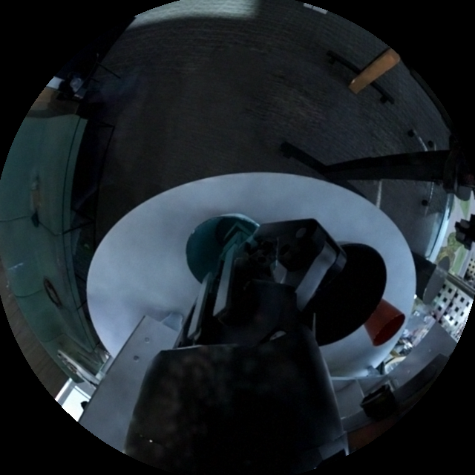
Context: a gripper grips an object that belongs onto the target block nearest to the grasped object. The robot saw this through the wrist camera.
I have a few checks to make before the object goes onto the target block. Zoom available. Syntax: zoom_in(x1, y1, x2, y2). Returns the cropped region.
zoom_in(180, 180, 280, 280)
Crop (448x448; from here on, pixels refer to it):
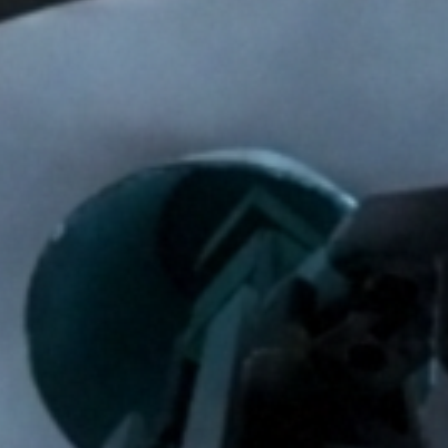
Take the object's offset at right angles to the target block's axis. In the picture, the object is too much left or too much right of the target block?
Too much right
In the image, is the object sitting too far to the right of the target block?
Yes
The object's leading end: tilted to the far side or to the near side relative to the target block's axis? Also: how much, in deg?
near side, 5 deg
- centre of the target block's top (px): [259, 269]
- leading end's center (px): [269, 295]
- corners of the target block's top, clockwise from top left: [252, 201], [329, 263], [266, 334], [191, 275]
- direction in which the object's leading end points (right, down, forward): [0.06, -0.37, 0.93]
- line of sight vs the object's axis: 25 deg
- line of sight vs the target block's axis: 18 deg
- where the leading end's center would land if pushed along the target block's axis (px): [272, 273]
